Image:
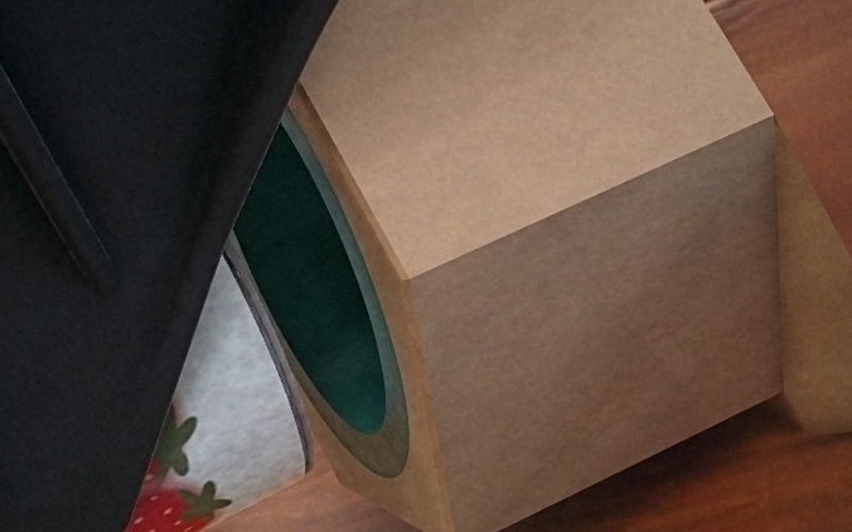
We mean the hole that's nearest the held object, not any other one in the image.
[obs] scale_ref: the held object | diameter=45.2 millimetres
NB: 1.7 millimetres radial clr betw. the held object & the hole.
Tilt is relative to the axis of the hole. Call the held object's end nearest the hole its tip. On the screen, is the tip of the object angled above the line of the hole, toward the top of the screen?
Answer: Yes

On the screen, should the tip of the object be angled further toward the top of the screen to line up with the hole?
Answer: No

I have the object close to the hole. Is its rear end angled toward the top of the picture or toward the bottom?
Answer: Bottom

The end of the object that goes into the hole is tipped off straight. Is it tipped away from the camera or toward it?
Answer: toward

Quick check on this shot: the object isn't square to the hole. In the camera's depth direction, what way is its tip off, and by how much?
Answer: Toward the camera, 2.5°

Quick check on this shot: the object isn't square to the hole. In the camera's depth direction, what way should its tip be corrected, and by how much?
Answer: Away from the camera, 2.5°

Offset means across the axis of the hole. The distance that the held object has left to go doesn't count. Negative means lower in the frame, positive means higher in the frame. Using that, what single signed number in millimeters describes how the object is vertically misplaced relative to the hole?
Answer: -2.9 mm

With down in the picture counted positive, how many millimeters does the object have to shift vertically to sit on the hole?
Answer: -2.9 mm

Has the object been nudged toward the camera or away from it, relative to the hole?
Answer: Away from it
